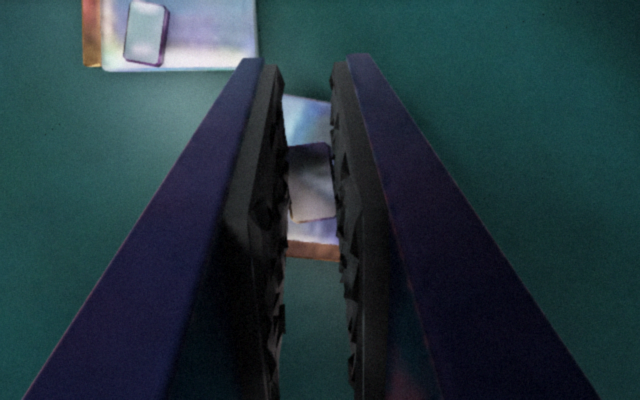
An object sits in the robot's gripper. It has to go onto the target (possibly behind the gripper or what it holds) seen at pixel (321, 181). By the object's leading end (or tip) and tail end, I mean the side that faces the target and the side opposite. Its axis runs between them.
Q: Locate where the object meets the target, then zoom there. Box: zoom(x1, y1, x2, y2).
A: zoom(210, 40, 520, 350)
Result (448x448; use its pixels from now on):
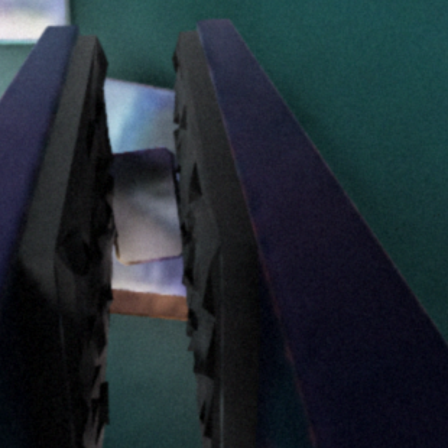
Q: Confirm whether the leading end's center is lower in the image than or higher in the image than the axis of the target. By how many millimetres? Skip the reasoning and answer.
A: 3.0 mm higher
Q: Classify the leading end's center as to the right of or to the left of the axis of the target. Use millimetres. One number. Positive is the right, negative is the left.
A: -2.2
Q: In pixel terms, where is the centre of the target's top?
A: (161, 204)
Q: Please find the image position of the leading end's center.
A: (145, 204)
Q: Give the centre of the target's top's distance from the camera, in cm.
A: 12.9 cm
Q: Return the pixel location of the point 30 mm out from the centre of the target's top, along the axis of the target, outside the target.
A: (162, 227)
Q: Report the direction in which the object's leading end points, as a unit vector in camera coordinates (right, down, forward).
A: [-0.01, -0.14, 0.99]
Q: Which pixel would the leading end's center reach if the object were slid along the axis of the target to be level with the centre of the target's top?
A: (147, 186)
